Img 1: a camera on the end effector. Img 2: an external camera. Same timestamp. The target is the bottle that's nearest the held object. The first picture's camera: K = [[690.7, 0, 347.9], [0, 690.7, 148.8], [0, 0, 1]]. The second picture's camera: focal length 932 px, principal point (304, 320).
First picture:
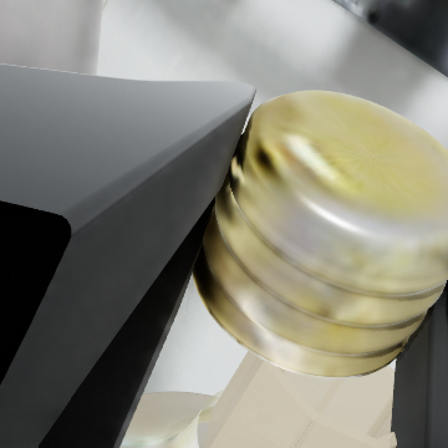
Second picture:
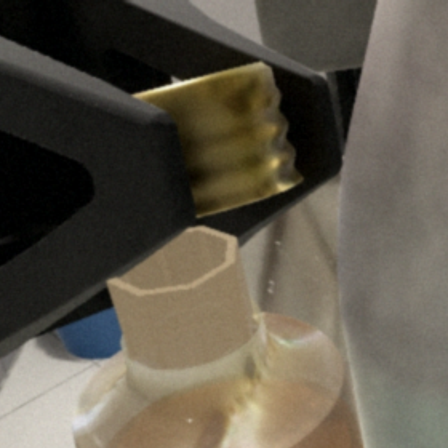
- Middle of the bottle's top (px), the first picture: (341, 374)
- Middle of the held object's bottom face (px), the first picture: (306, 279)
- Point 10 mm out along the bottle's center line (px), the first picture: (387, 305)
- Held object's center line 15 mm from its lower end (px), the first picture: (357, 178)
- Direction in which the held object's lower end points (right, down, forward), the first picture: [-0.38, 0.78, 0.50]
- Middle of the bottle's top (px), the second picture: (173, 258)
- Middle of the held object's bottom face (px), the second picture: (219, 200)
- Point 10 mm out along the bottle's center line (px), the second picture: (157, 200)
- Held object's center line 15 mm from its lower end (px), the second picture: (191, 101)
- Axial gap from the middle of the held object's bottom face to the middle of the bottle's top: 6.9 mm
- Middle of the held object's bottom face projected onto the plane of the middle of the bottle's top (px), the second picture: (228, 240)
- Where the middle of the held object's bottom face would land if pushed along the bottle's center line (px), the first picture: (277, 327)

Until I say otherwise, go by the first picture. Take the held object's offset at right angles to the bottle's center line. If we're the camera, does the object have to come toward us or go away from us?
toward us

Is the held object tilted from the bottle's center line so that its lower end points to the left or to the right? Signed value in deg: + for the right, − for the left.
+3

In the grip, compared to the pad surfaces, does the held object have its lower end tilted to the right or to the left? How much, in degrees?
Left, 1°

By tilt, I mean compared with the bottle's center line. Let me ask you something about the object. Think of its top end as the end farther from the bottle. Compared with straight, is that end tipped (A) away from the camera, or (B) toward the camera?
B

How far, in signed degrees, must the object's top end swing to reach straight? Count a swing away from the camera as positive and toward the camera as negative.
+17°

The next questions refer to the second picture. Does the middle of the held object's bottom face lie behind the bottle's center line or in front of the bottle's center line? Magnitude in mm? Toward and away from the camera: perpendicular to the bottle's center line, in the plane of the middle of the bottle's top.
Behind, 1.8 mm
